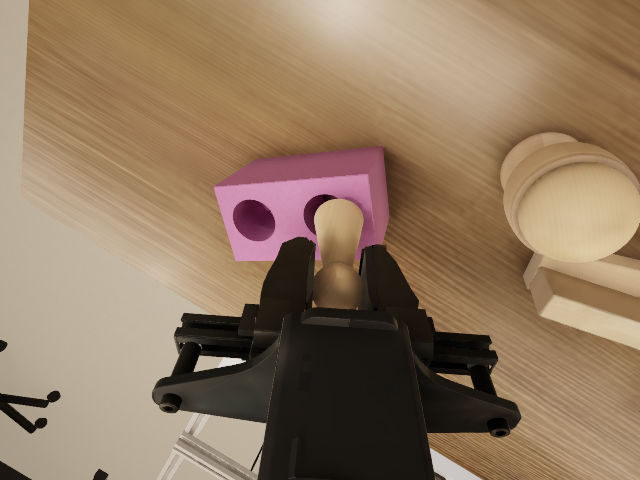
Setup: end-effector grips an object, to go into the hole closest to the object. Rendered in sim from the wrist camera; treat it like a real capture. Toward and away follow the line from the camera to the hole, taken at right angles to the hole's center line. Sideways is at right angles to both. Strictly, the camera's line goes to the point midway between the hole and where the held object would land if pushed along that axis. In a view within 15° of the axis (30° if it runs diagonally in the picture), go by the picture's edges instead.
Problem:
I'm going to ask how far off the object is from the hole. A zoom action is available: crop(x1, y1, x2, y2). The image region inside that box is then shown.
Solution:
crop(230, 140, 410, 320)
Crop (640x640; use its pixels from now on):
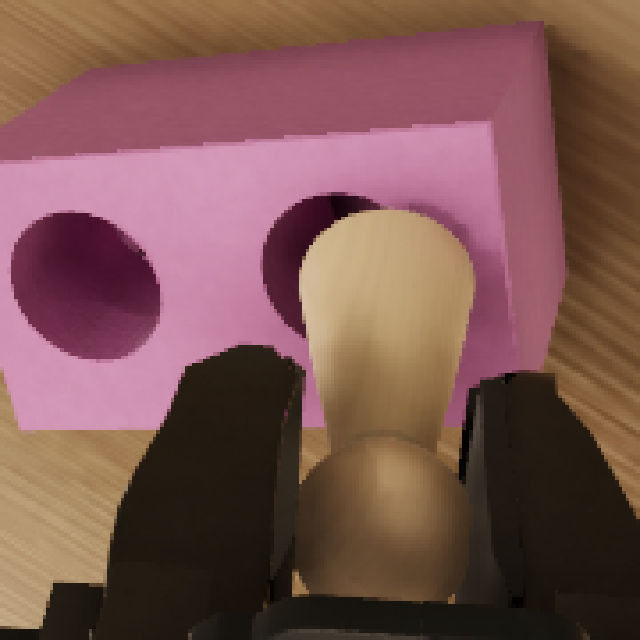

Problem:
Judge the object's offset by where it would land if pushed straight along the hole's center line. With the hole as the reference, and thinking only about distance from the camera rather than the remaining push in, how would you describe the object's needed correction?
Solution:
Further from the camera

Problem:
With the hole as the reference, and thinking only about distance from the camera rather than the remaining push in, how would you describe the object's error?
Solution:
Closer to the camera than the target

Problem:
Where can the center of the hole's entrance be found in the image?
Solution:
(344, 275)

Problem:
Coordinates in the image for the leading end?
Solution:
(386, 284)

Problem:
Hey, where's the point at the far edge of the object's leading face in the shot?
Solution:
(348, 348)

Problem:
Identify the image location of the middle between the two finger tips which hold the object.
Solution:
(382, 439)

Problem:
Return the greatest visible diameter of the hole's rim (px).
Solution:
175 px

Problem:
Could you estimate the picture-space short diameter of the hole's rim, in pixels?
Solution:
154 px

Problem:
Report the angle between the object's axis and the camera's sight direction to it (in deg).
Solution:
32°

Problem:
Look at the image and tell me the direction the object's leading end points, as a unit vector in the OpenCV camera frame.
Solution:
[0.05, -0.58, 0.81]

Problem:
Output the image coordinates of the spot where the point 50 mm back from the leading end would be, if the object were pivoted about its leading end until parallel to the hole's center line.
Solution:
(282, 474)

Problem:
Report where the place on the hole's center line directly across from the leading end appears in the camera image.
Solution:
(336, 288)
